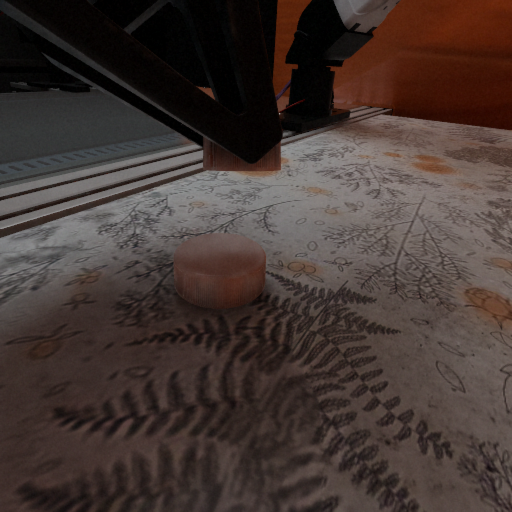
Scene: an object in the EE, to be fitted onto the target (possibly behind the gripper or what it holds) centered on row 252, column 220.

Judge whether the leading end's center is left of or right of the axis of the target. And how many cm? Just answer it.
0.8 cm right
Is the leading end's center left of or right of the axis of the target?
right
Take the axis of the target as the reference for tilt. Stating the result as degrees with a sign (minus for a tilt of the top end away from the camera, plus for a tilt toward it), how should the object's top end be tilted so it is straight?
+14.3°
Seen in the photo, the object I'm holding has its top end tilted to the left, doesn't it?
Yes
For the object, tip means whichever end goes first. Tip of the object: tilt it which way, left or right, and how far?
1.7° to the left
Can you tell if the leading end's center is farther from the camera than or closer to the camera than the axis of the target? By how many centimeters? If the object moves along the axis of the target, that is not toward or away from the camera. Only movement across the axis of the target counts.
0.3 cm farther
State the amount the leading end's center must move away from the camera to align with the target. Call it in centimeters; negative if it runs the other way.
-0.3
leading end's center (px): (242, 169)
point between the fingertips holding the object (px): (254, 152)
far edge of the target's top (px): (221, 231)
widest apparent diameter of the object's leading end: 77 px
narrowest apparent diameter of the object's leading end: 3 px
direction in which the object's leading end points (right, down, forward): [0.00, 0.96, 0.27]
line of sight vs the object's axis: 88.2 degrees
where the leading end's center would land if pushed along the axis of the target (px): (239, 248)
